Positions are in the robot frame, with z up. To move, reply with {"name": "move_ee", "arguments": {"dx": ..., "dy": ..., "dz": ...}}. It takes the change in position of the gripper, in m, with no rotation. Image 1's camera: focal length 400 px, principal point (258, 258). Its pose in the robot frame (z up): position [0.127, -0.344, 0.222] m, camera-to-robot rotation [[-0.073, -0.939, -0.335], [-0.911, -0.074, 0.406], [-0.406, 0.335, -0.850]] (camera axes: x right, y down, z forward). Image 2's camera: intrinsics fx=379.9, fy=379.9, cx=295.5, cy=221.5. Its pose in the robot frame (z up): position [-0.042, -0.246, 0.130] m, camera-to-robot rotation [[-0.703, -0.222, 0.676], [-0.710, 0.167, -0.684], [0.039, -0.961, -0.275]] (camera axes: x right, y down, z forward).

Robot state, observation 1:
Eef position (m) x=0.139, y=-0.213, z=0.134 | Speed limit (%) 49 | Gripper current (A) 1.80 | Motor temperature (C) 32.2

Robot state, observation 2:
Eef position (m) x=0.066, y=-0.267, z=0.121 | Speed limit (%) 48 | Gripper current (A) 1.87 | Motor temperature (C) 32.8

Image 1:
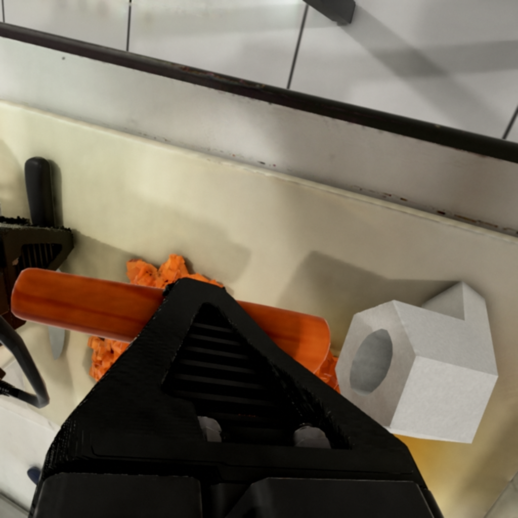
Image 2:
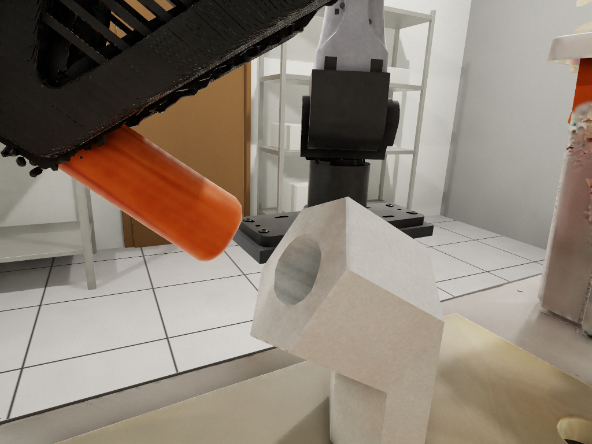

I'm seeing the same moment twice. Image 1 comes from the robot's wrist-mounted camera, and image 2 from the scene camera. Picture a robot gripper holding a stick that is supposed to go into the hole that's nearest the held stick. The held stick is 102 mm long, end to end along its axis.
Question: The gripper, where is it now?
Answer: x=0.066, y=-0.267, z=0.121

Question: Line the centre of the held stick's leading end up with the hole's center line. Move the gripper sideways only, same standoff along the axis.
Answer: {"name": "move_ee", "arguments": {"dx": 0.000, "dy": 0.000, "dz": 0.000}}

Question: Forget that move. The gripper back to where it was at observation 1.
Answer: {"name": "move_ee", "arguments": {"dx": 0.073, "dy": 0.054, "dz": 0.013}}

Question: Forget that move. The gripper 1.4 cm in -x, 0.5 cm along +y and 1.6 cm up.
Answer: {"name": "move_ee", "arguments": {"dx": -0.014, "dy": 0.005, "dz": 0.016}}
